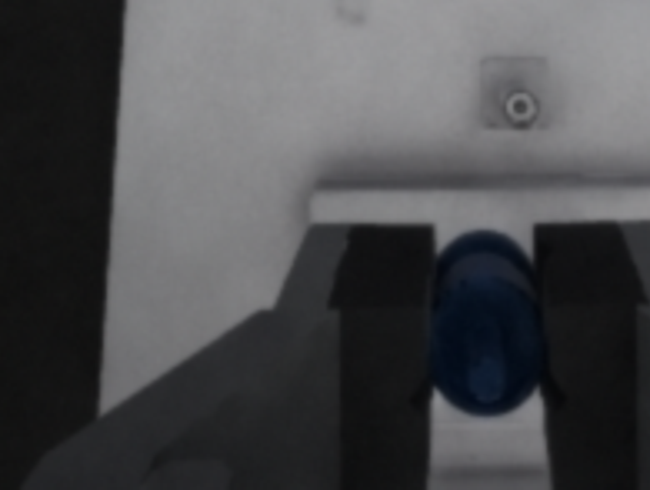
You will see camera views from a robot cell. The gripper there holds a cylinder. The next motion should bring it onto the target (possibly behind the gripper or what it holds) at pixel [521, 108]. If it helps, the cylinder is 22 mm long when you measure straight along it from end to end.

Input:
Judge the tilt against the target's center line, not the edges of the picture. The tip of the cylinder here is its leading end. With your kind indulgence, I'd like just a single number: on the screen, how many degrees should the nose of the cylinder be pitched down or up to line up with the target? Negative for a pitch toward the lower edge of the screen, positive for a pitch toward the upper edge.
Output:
+5.4°
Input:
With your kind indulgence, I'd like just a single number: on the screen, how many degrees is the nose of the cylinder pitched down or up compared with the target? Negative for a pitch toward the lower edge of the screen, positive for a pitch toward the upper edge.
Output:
-5.4°
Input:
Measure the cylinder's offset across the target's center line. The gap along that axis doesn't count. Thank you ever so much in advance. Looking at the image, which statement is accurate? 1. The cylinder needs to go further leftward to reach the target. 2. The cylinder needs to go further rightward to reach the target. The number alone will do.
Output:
2
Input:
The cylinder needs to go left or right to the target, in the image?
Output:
Right
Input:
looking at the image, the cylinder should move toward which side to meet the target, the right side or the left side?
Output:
the right side
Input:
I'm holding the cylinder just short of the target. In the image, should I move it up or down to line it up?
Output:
up
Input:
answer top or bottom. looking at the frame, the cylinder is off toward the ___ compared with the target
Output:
bottom
